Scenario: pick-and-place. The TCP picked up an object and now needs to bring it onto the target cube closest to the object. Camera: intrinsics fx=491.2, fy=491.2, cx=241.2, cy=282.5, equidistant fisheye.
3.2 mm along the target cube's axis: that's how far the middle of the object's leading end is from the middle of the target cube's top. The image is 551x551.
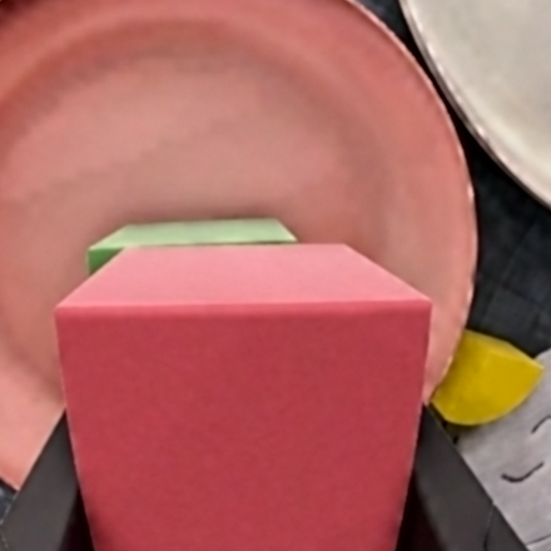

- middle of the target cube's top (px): [196, 346]
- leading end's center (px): [237, 350]
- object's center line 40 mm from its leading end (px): [244, 439]
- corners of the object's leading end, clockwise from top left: [124, 247], [345, 243], [335, 436], [140, 441]
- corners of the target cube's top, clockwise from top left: [83, 248], [299, 239], [299, 431], [108, 437]
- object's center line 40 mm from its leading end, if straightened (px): [242, 441]
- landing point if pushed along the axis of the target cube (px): [236, 345]
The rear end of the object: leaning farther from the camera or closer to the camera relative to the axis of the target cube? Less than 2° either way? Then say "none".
none
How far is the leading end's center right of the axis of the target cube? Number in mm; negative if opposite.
9.7
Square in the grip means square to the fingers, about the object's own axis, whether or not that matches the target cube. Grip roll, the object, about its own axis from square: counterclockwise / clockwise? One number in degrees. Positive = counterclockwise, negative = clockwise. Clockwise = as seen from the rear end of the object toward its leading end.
-1
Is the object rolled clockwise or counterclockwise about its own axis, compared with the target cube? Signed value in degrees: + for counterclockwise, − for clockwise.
-1
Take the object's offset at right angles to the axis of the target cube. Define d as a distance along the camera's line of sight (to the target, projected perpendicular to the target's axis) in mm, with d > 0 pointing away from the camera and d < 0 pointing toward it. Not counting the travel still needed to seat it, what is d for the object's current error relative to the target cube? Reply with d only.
-0.9
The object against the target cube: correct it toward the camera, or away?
away
